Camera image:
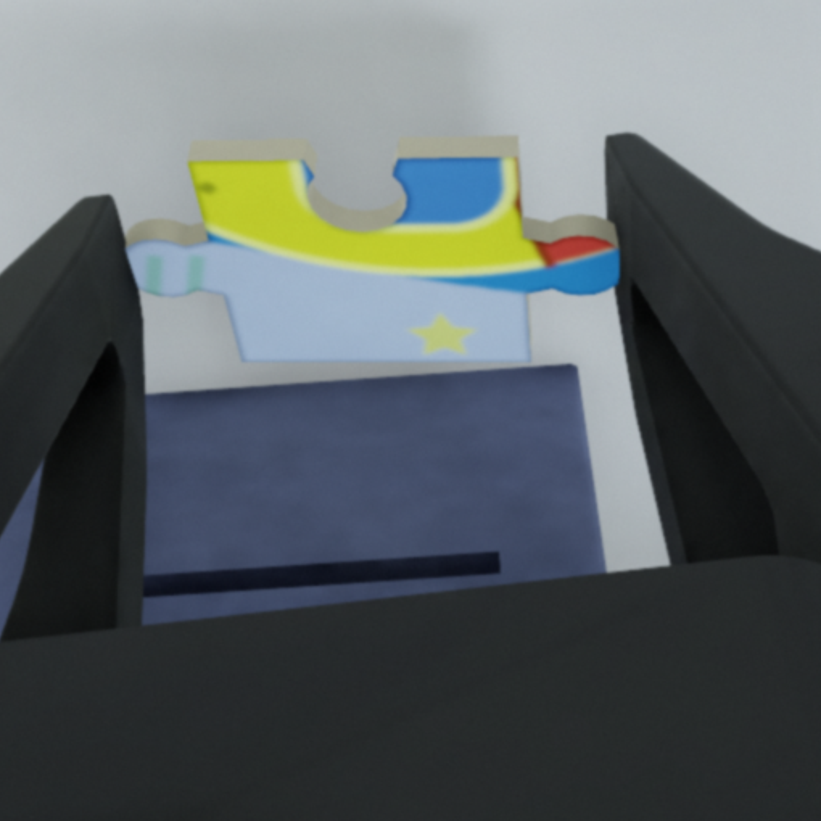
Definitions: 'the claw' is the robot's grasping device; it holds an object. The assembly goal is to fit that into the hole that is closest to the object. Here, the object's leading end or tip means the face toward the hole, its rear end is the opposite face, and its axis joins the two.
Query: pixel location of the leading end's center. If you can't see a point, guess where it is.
(386, 351)
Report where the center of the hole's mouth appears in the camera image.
(282, 576)
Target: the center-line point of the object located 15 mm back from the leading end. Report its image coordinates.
(369, 251)
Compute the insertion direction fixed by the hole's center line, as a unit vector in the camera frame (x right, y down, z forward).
[0.08, 0.78, 0.62]
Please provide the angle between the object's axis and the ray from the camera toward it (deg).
39
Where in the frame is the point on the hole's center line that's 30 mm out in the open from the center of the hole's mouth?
(245, 370)
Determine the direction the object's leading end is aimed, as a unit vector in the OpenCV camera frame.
[0.09, 0.63, 0.77]
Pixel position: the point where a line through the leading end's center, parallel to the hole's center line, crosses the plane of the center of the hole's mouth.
(411, 571)
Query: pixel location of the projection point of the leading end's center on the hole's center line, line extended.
(243, 358)
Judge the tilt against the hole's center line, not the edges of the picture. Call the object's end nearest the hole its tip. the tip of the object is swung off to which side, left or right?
right
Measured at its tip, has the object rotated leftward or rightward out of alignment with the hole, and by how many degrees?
Rightward, 3°
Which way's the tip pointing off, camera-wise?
Away from the camera.
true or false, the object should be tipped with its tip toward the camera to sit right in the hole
true
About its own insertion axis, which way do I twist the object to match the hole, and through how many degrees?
Counterclockwise, through 6 degrees.
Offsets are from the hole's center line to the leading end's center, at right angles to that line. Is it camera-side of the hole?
Yes.
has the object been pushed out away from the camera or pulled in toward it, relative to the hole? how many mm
pulled in toward the camera, 2.2 mm
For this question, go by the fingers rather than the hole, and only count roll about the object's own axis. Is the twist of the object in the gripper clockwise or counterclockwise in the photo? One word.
clockwise
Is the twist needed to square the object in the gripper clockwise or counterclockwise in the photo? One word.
counterclockwise
